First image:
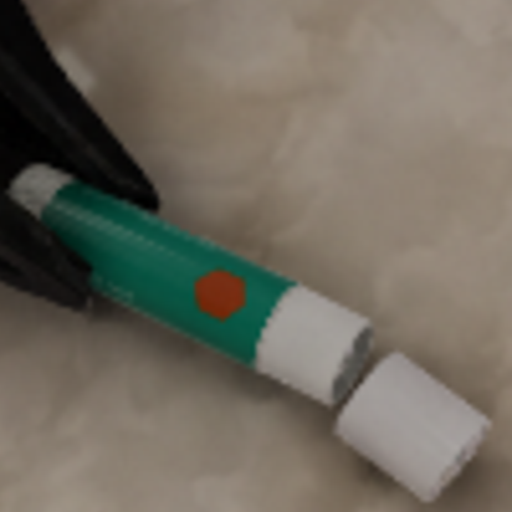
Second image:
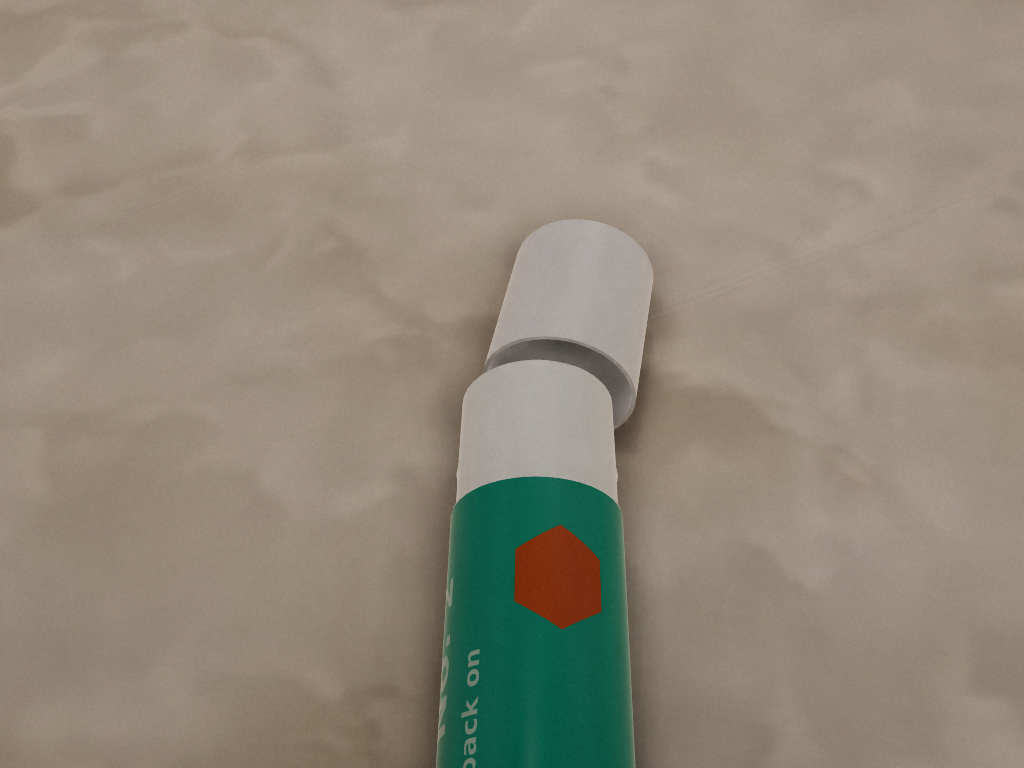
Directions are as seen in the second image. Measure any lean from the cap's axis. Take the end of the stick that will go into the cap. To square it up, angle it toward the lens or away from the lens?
Away from the lens
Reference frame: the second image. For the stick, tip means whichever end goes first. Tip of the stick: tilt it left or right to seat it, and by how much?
Right by 10°
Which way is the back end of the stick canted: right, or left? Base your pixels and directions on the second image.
It's canted right.
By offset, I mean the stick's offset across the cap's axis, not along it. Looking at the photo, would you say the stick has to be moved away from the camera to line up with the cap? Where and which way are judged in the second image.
Yes
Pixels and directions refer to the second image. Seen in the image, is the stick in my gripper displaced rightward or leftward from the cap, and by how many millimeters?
Leftward, 2.1 mm
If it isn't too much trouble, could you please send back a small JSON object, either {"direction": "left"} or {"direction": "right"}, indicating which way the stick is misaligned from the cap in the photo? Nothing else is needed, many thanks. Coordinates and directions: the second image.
{"direction": "left"}
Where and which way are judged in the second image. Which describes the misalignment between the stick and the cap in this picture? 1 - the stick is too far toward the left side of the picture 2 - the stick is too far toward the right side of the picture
1
